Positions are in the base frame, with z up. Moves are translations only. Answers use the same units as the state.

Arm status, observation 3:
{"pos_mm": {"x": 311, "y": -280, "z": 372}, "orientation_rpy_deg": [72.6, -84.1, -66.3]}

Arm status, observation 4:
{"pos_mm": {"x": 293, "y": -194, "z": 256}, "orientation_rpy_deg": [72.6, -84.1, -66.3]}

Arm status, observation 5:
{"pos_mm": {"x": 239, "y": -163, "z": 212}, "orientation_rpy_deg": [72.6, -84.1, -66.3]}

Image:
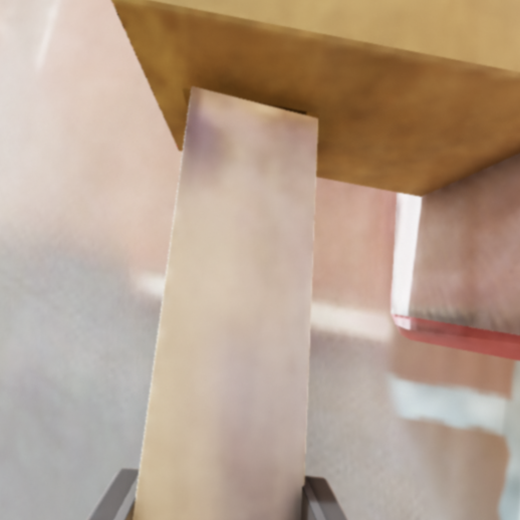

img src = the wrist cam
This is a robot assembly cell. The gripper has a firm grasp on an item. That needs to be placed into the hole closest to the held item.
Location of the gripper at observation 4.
{"x": 293, "y": -194, "z": 256}

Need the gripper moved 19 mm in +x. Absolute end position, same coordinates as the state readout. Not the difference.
{"x": 258, "y": -163, "z": 212}
